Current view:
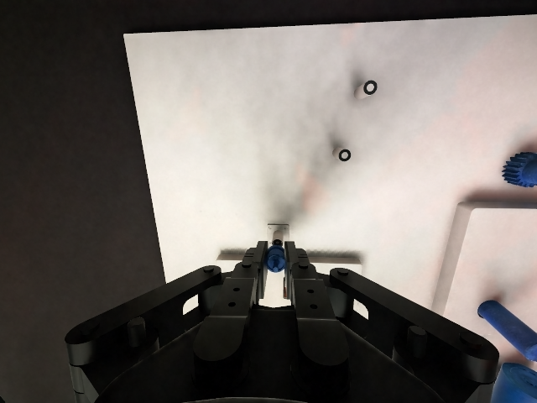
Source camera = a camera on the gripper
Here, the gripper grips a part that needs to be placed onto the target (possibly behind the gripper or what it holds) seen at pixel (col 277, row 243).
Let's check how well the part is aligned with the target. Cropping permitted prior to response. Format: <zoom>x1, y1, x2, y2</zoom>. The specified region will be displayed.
<zoom>230, 210, 330, 310</zoom>
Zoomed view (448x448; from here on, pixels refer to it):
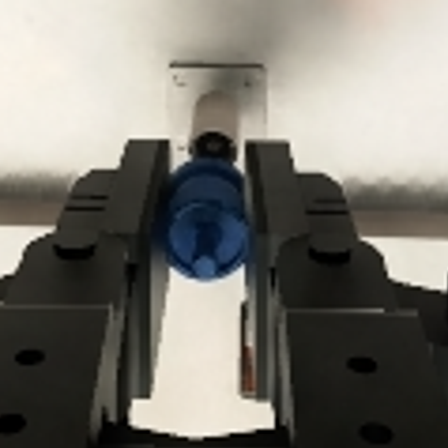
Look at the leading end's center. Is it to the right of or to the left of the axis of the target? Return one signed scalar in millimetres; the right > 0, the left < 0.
-0.4
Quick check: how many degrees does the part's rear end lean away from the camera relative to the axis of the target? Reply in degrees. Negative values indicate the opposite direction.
-4
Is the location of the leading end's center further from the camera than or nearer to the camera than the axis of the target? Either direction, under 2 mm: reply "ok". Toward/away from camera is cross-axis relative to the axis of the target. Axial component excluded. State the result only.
further
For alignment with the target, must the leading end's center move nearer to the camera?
yes
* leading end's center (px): x=208, y=194
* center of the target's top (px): x=213, y=152
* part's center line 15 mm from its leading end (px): x=206, y=240
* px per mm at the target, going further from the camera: 5.5
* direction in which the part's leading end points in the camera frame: [0.05, -0.23, 0.97]
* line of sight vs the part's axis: 26°
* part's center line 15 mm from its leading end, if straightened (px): x=204, y=246
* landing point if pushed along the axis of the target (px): x=208, y=189
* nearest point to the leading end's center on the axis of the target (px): x=213, y=157
